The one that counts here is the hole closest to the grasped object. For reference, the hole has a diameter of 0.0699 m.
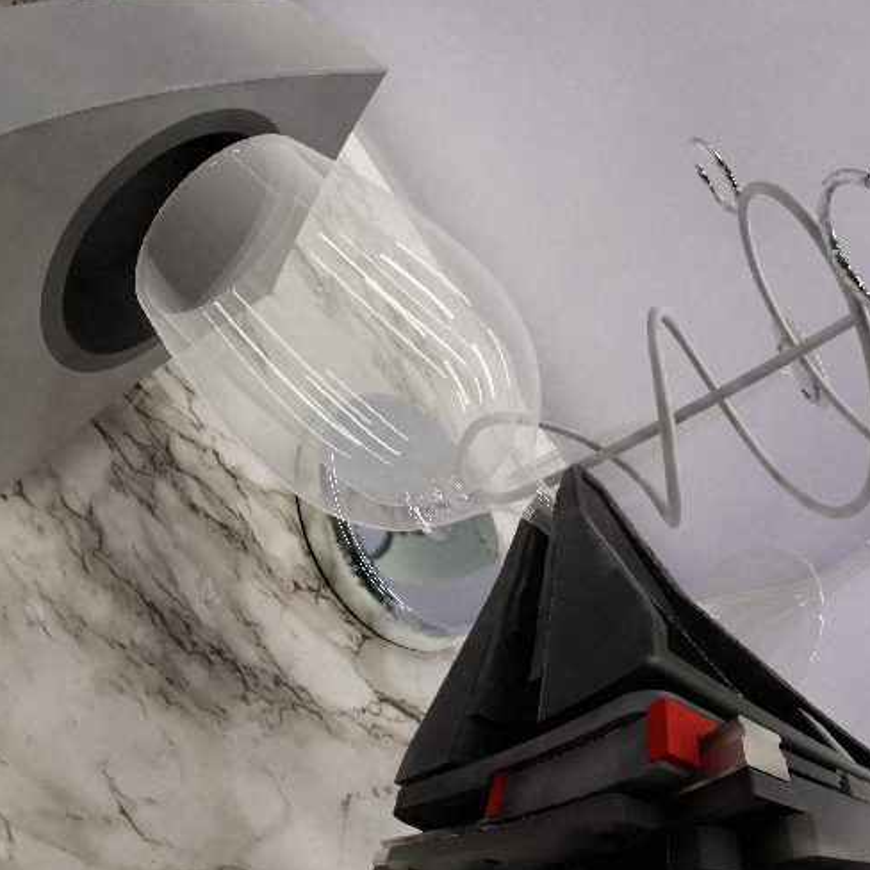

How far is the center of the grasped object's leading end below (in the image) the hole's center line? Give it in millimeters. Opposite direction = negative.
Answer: -13.2

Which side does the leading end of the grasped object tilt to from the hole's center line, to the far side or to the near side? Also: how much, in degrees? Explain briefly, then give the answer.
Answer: If it were straight, the grasped object would be seen about 63° from end-on
It's seen about 59° from end-on
Its tail end leans 63 - 59 = 4° to the near side, so its leading end points to the far side
Answer: far side, 4 degrees

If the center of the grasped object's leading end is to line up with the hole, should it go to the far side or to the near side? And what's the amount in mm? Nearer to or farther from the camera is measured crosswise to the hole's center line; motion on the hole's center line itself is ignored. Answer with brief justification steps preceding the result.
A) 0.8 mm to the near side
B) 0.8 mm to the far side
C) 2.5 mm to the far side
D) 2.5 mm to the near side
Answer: Leading end at [225, 230], hole at [172, 249]
Gap along the axis ≈ 7.0 mm
Pushed straight in, it lands at [209, 215]
Its miss has a component of 4.6 px to the far side
Scale that way ≈ 1.81 px/mm
Offset = 4.6 / 1.81 = 2.5 mm
Answer: D

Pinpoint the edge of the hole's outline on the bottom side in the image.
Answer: [91, 353]

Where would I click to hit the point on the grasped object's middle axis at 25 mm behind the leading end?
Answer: [287, 288]

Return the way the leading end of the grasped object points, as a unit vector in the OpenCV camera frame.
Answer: [-0.76, -0.65, -0.07]

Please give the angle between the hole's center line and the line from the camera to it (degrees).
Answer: 60 degrees

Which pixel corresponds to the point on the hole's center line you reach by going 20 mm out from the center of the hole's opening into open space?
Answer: [219, 297]

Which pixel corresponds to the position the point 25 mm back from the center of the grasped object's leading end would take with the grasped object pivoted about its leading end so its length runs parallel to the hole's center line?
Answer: [289, 290]

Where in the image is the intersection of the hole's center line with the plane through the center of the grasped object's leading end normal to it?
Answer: [188, 265]
